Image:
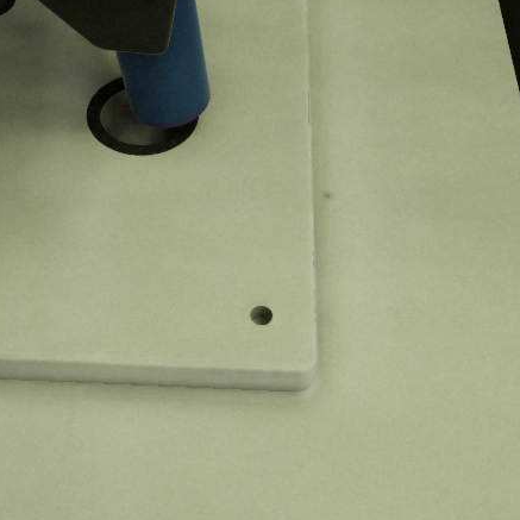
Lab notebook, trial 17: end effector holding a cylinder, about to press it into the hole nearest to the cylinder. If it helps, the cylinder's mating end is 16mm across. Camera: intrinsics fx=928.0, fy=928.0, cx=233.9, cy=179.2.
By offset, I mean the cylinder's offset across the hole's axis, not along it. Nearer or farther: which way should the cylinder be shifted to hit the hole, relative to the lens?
Farther
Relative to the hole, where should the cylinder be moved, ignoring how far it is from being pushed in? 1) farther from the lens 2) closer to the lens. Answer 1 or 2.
1
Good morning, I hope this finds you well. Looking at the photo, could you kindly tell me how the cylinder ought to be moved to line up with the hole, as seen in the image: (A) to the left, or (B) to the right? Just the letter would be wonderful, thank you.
A
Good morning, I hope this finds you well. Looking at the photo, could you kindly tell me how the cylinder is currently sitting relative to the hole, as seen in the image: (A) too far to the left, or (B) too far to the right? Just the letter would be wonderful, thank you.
B
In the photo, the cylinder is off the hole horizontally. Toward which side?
The right side
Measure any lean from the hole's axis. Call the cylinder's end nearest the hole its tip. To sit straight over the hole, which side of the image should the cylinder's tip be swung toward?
Left
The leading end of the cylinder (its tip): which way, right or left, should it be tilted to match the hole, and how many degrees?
Left, 8°
